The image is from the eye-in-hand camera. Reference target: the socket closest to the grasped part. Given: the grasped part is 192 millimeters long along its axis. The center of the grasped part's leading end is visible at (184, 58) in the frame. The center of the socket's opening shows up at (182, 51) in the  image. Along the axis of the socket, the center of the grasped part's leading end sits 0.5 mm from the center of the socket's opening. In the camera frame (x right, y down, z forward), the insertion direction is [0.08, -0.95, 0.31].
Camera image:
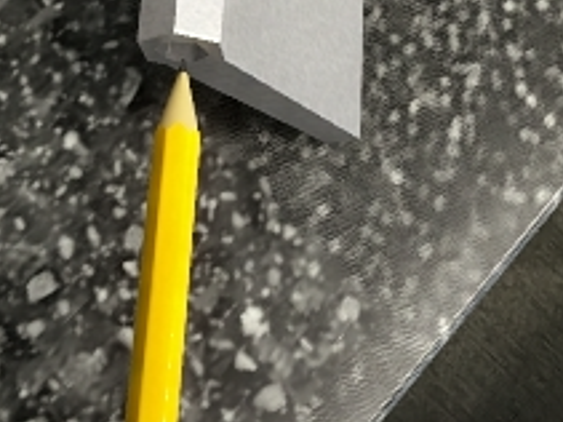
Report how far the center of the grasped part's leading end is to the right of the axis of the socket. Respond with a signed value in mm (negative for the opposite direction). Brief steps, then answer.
Leading end at (184, 58), socket at (182, 51)
Gap along the axis ≈ 0.5 mm
Pushed straight in, it lands at (184, 55)
Its miss has a component of 2.6 px to the right
Scale that way ≈ 5.98 px/mm
Offset = 2.6 / 5.98 = 0.4 mm
Final answer: 0.4
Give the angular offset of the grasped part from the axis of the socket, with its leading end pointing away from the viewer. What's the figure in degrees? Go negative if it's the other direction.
5
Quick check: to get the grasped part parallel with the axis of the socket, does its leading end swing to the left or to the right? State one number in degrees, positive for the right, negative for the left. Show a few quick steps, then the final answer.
Leading end at (184, 58)
50 mm back along its center line: (156, 360)
If it were straight, that would be at (157, 364)
The difference has a component of 1.2 px to the left
At about 6.7 px/mm, that's 1.2 / 6.7 = 0.2 mm
Its rear end leans asin(0.2 / 50) = 0° that way
Final answer: 0
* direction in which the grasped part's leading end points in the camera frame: [0.09, -0.92, 0.39]
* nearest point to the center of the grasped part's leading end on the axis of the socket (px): (181, 54)
